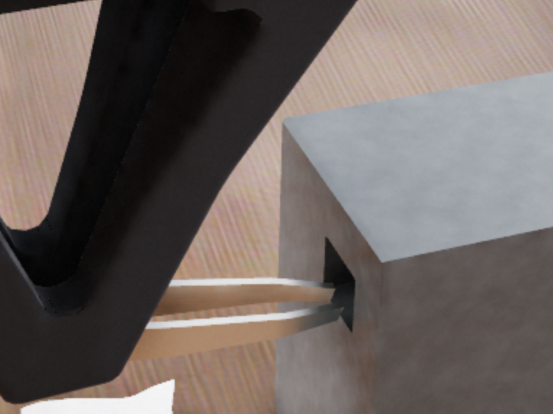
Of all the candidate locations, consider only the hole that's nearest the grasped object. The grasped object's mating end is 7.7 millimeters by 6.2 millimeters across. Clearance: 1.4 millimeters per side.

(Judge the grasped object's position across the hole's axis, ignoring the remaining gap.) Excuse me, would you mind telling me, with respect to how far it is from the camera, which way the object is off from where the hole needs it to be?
Too near the camera

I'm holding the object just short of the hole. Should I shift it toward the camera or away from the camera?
I should shift it away from the camera.

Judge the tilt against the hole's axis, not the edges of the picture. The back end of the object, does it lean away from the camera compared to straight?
No

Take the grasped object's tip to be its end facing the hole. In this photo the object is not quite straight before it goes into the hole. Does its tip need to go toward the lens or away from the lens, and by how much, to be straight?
Toward the lens, 6.0°

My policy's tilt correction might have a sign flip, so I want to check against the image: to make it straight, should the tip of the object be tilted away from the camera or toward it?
The tip should be tilted toward the camera.

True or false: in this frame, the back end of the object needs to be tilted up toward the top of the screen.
False

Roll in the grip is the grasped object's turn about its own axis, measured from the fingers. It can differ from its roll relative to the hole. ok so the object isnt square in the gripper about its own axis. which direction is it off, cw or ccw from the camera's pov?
cw

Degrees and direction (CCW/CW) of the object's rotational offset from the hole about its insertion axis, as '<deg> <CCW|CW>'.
14.1 CW

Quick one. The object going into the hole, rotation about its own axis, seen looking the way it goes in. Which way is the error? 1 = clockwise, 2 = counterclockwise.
1

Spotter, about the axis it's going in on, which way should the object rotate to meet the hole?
Counterclockwise

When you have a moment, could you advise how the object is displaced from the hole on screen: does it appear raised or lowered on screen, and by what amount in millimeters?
Lowered, 2.2 mm

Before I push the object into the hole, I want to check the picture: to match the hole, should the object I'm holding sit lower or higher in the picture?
higher
